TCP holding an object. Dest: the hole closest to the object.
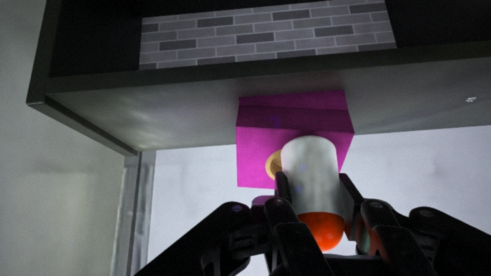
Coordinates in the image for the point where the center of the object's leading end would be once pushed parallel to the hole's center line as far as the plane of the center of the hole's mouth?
(306, 142)
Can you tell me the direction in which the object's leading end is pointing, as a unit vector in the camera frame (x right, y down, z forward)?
[0.04, -0.80, 0.60]
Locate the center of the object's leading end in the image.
(307, 149)
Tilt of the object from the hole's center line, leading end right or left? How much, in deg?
left, 0.3°
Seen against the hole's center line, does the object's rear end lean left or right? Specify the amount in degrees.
right, 0.3°
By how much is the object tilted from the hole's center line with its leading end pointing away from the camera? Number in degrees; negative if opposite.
-9.5
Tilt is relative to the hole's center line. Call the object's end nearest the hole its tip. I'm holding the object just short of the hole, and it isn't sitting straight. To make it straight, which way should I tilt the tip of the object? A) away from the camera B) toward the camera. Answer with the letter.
A
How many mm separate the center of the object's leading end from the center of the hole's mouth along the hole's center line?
6.6 mm
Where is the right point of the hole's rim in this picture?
(322, 165)
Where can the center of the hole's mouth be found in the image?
(295, 167)
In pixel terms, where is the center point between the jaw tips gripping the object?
(308, 186)
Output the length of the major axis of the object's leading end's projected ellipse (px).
53 px
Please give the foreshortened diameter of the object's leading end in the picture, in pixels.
29 px
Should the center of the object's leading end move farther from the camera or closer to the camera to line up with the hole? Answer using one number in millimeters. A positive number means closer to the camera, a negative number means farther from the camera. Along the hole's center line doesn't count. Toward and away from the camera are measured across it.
-24.5
